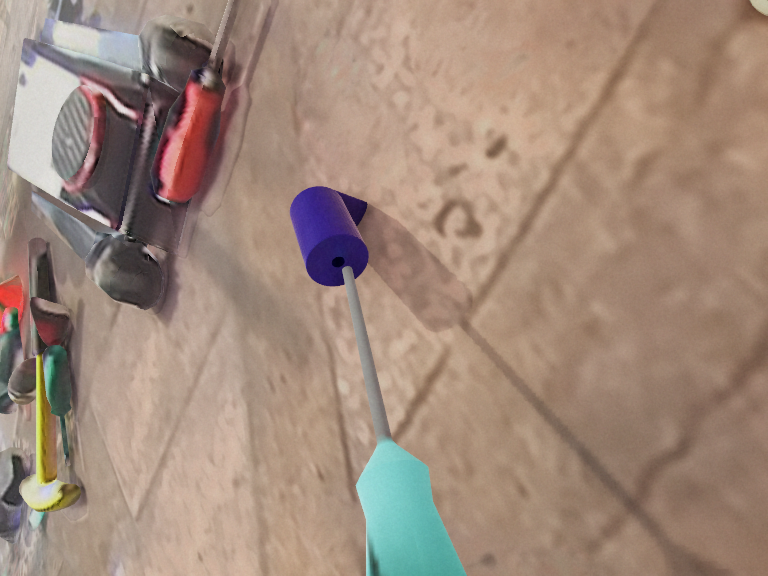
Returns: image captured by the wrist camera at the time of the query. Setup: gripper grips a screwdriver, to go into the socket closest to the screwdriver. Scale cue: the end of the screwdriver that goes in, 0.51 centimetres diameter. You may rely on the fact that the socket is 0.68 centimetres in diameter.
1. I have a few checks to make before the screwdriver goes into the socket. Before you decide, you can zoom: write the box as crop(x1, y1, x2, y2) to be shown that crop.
crop(300, 230, 400, 330)
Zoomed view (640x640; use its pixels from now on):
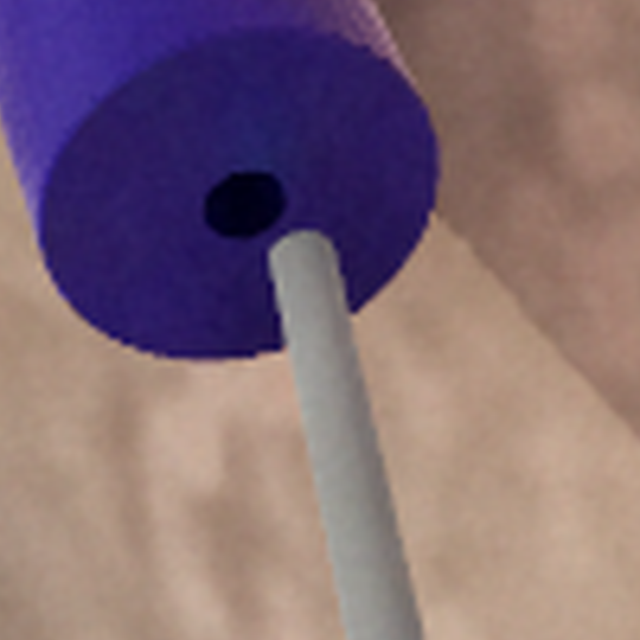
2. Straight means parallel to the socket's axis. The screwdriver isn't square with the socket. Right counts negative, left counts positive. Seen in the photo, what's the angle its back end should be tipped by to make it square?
-7°
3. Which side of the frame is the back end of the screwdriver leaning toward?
Left
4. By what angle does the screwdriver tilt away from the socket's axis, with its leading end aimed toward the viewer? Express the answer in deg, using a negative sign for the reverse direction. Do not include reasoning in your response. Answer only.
-4
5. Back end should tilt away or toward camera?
away
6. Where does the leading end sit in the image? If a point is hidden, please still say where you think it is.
[302, 257]
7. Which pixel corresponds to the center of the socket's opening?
[245, 205]
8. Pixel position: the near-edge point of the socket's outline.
[231, 173]
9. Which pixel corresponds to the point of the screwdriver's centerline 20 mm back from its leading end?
[338, 421]
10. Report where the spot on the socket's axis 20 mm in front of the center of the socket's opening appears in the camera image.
[308, 361]
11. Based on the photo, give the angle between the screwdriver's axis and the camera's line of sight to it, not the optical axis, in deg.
38
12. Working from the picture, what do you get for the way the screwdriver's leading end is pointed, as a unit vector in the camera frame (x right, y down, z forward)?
[-0.20, -0.63, 0.75]
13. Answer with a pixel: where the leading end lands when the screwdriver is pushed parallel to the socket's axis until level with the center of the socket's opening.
[277, 197]
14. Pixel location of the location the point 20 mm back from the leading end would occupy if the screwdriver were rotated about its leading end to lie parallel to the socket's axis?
[372, 422]
